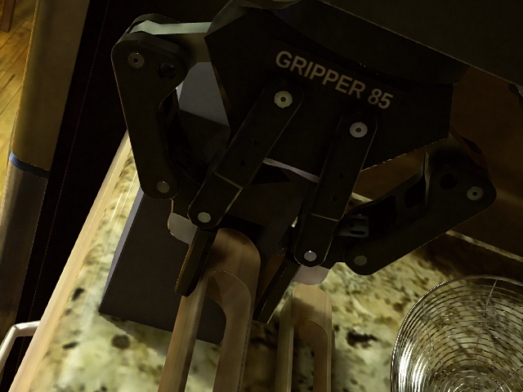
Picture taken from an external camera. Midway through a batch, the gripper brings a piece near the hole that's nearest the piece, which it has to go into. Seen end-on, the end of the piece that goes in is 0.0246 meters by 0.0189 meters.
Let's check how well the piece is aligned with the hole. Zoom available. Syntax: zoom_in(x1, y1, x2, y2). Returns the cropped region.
zoom_in(80, 122, 350, 392)
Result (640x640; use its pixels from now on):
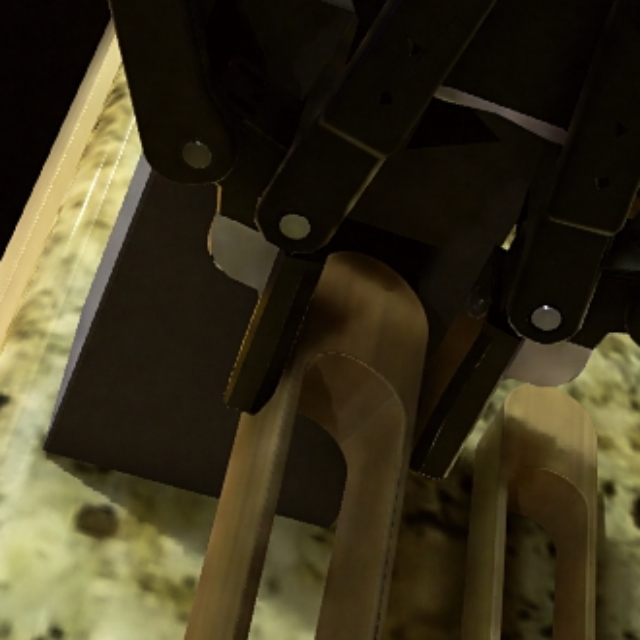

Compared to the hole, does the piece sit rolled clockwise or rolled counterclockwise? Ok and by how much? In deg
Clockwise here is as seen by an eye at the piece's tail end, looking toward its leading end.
clockwise, 12°

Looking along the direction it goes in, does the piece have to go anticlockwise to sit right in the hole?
Yes

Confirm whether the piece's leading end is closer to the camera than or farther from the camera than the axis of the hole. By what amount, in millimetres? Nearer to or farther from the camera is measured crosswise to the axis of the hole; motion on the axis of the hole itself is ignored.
farther, 1.6 mm

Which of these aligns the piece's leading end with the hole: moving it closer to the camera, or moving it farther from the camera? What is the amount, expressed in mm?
closer, 1.6 mm

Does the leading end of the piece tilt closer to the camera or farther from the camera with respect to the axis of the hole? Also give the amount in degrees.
farther, 2°

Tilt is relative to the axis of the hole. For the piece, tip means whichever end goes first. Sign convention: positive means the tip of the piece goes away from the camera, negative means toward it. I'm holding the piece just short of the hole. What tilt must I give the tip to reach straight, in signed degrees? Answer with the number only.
-2

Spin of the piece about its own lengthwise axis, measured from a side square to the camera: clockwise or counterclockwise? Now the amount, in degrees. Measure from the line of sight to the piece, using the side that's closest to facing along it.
clockwise, 25°

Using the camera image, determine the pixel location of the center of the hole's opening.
(372, 267)

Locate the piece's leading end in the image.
(355, 288)

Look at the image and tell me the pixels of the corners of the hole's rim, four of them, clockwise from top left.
(326, 211), (454, 252), (415, 319), (291, 281)

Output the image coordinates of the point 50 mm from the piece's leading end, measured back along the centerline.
(312, 494)

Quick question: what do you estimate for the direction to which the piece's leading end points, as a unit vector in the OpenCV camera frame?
[0.10, -0.62, 0.78]

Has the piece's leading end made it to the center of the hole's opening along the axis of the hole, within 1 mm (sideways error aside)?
no

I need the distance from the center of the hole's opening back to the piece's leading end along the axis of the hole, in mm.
4.5 mm

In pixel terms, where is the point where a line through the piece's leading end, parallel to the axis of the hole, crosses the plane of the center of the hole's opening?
(356, 271)

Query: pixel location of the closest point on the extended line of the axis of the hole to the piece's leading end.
(370, 283)

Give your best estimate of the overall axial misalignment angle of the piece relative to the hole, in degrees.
4°
